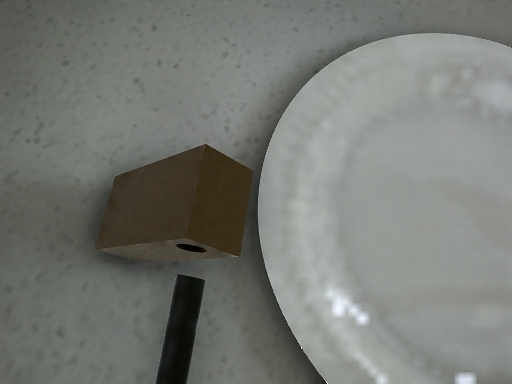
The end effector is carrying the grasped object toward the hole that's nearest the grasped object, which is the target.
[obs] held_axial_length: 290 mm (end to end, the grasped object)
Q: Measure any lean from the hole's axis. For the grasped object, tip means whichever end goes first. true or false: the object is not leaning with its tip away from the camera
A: true
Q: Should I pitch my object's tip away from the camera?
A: Yes.
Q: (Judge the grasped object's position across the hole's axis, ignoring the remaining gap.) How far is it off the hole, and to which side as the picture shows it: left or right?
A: 1.8 mm to the right
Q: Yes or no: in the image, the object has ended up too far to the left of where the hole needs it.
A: No
